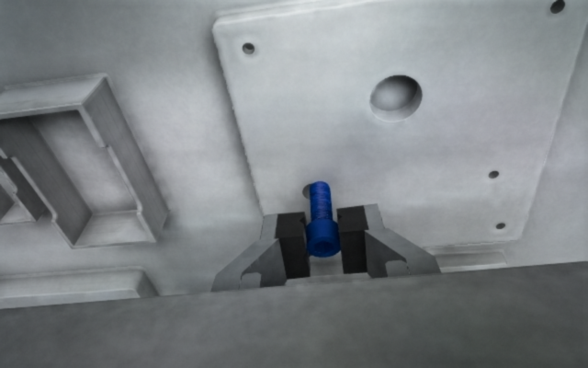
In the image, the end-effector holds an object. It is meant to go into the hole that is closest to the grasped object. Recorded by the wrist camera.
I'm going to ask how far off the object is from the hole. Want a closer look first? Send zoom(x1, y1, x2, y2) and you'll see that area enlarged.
zoom(270, 140, 390, 260)
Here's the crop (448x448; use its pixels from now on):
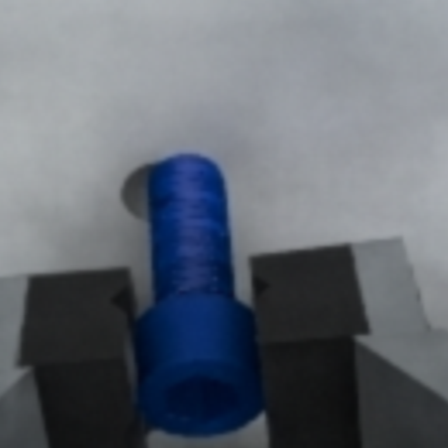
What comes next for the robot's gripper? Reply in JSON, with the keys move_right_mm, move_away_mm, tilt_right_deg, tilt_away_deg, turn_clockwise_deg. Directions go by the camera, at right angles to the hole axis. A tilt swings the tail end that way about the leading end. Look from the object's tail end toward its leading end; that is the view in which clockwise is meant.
{"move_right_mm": -2.5, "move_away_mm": 4.0, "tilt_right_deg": -2, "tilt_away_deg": -6, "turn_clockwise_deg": 0}
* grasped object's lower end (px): [186, 180]
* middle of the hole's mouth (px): [163, 194]
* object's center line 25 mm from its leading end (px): [199, 372]
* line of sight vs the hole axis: 41 deg
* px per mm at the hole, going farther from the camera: 6.9
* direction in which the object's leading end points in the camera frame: [-0.01, -0.71, 0.70]
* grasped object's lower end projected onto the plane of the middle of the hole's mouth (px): [185, 166]
